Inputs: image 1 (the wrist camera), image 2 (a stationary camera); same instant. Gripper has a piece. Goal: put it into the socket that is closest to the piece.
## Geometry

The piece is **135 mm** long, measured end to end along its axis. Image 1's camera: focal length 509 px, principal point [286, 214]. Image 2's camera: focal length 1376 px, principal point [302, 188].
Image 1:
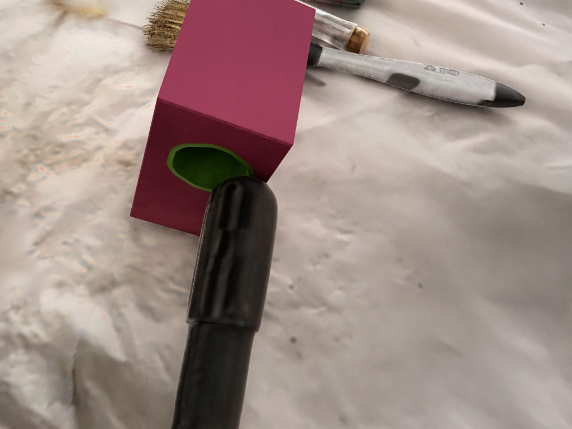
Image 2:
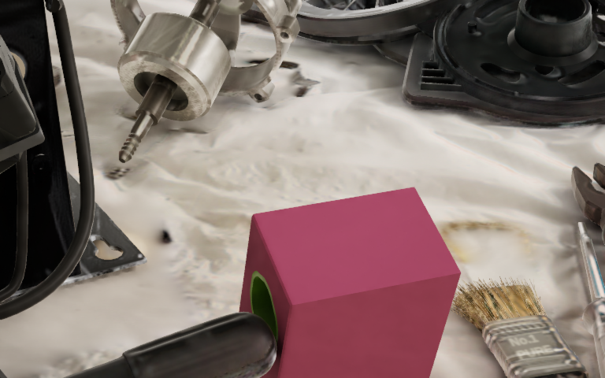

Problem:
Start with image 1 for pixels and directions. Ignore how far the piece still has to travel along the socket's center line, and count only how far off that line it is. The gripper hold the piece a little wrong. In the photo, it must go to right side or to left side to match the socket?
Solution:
Left side
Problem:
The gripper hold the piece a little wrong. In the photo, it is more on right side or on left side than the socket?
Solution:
Right side
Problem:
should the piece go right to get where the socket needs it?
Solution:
no
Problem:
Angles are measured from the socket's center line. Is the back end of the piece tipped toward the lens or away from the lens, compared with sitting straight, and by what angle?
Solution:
Away from the lens, 9°
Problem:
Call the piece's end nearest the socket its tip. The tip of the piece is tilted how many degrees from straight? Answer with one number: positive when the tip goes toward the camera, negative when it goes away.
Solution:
+9°
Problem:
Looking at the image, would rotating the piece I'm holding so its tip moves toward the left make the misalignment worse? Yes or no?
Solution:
Yes
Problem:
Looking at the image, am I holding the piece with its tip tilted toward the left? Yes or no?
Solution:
Yes
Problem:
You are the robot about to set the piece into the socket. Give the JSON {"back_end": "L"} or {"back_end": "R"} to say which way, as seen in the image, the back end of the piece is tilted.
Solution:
{"back_end": "R"}
